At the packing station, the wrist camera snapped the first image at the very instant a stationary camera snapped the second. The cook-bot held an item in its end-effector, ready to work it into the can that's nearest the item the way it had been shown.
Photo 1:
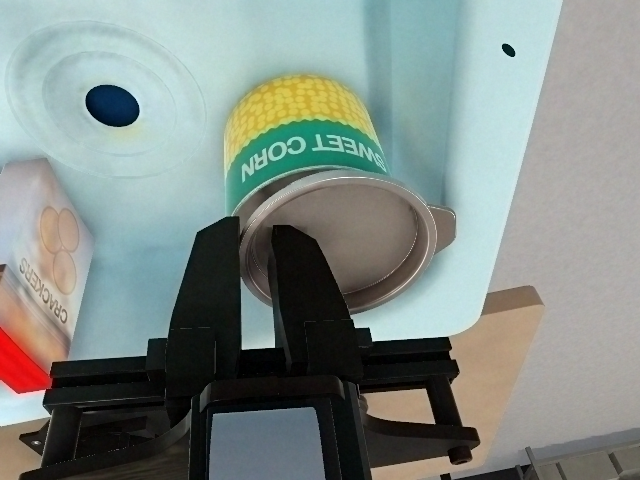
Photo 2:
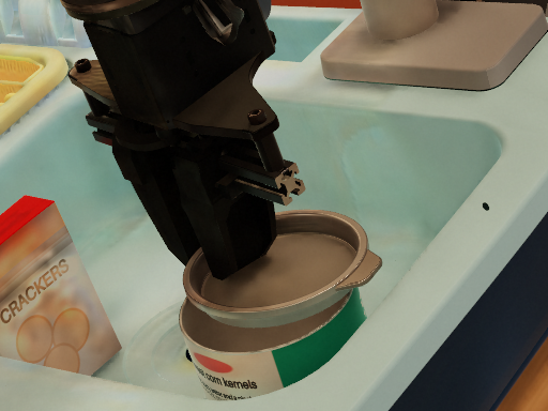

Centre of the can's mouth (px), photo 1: (317, 236)
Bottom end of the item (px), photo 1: (334, 238)
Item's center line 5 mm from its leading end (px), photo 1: (337, 249)
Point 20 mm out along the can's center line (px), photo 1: (326, 284)
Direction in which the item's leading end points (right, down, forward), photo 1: [-0.13, -0.69, 0.71]
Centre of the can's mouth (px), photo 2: (265, 296)
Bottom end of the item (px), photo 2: (280, 281)
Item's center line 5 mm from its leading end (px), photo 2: (276, 268)
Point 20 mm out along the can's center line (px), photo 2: (249, 247)
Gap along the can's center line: 5.0 mm
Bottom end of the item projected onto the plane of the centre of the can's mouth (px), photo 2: (284, 293)
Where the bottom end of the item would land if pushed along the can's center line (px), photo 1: (332, 227)
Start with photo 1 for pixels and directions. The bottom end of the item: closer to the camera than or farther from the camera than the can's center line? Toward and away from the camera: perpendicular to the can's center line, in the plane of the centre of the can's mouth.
Closer
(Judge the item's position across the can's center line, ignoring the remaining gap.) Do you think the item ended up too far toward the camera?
Yes
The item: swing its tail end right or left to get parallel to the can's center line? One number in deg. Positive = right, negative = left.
0
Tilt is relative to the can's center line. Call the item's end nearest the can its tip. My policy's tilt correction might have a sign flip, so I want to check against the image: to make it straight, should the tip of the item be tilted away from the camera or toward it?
The tip should be tilted toward the camera.
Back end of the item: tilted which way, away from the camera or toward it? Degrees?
Toward the camera, 4°
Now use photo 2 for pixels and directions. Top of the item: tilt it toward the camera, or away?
Toward
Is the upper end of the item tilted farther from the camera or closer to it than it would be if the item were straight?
farther
